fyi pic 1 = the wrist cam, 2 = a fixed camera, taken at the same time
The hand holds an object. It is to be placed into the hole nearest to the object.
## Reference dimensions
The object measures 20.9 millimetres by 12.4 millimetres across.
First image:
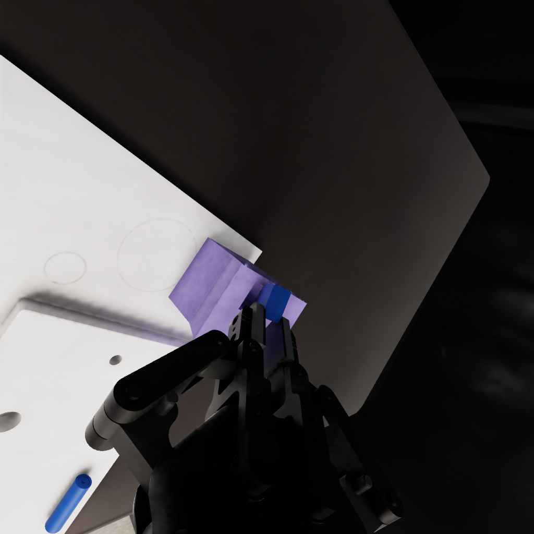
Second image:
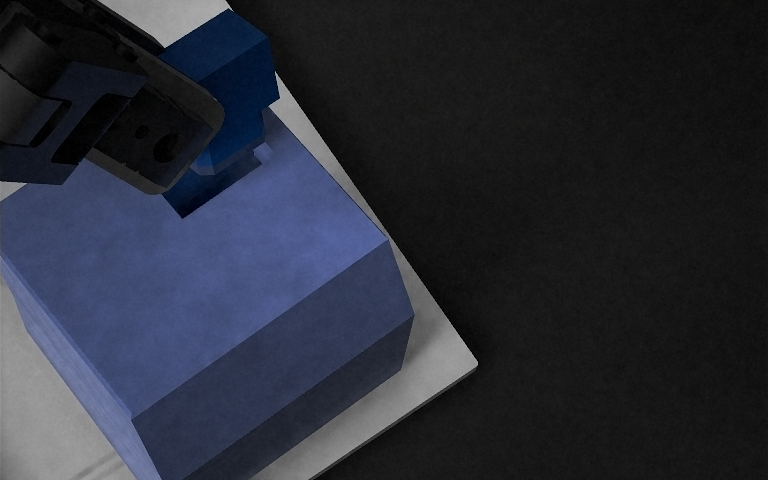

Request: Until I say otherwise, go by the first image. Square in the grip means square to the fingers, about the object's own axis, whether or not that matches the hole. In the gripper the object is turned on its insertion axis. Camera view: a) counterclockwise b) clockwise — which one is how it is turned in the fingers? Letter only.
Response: a
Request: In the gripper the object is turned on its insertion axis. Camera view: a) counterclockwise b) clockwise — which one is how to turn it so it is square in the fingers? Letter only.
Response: b
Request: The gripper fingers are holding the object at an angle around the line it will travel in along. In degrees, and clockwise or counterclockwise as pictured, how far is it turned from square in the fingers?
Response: 7 degrees, counterclockwise
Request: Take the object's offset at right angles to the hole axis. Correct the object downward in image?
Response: Yes
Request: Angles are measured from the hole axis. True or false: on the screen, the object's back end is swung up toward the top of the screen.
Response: True
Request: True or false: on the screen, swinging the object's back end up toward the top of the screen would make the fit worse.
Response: True
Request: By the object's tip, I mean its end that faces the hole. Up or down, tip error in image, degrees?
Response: Down 12°
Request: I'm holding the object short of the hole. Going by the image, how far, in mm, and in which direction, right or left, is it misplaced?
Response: 4 mm, right
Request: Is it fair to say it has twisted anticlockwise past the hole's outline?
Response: Yes
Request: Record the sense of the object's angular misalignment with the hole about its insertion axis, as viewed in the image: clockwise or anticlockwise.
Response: anticlockwise
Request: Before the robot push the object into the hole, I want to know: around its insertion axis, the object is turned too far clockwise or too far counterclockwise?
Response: Too far counterclockwise
